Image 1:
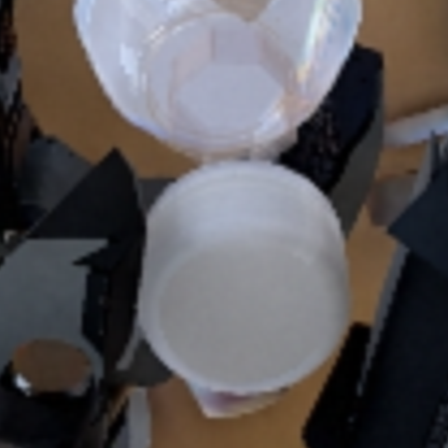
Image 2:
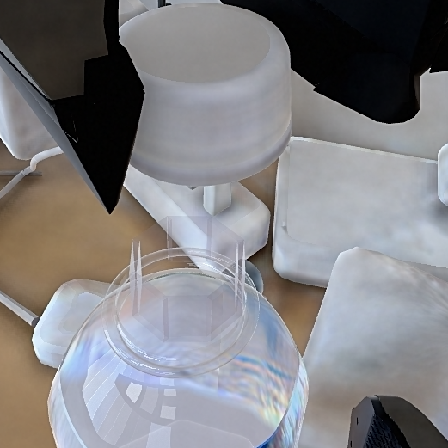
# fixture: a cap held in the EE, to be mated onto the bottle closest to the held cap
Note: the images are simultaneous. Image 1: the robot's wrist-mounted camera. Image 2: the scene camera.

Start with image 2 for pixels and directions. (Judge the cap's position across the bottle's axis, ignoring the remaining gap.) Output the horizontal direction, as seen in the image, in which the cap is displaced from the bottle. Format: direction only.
right

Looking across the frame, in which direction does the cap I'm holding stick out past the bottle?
To the right.

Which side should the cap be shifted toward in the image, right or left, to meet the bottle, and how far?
Left, 2.6 mm

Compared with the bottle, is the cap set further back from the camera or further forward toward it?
Further forward

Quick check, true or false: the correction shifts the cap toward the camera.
False

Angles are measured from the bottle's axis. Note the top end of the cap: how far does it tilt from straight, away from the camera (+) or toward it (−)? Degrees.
3°

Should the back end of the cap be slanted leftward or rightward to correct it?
It should be slanted rightward.

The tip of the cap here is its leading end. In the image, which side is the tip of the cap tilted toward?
Right
